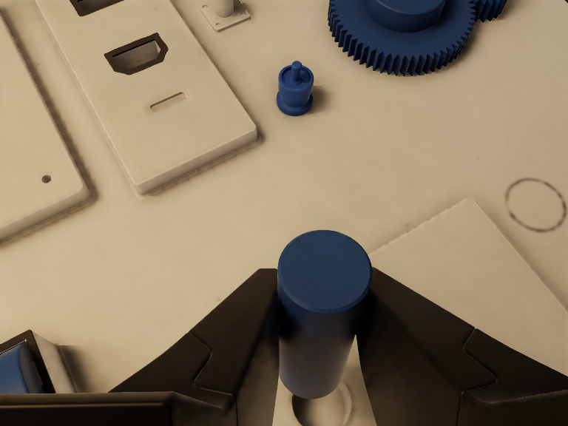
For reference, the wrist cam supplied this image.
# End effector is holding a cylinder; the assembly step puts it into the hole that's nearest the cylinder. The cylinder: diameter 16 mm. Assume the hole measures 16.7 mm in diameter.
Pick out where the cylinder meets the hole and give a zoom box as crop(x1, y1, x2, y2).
crop(170, 166, 430, 426)
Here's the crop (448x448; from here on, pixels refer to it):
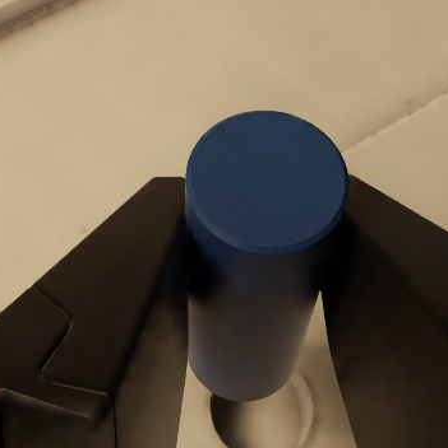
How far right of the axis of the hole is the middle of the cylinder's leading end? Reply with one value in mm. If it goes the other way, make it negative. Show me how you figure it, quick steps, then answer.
Lower end at (242, 345), hole at (261, 407)
Gap along the axis ≈ 28.1 mm
Pushed straight in, it lands at (231, 375)
Its miss has a component of 29.5 px left
Scale that way ≈ 5.96 px/mm
Offset = 29.5 / 5.96 = 4.9 mm
So: -4.9
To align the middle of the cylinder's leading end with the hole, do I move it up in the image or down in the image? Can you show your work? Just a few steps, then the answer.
Lower end at (242, 345), hole at (261, 407)
Gap along the axis ≈ 28.1 mm
Pushed straight in, it lands at (231, 375)
Its miss has a component of 31.7 px up in the image
Scale that way ≈ 6.23 px/mm
Offset = 31.7 / 6.23 = 5.1 mm
So: Down
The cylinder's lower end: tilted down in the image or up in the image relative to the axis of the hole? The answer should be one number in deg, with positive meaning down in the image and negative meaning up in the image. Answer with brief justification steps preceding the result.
Lower end at (242, 345)
30 mm back along its center line: (255, 257)
If it were straight, that would be at (259, 296)
The difference has a component of 40.0 px up in the image
At about 8.73 px/mm, that's 40.0 / 8.73 = 4.6 mm
Its upper end leans asin(4.6 / 30) = 9° that way, so its lower end points down in the image
So: 9
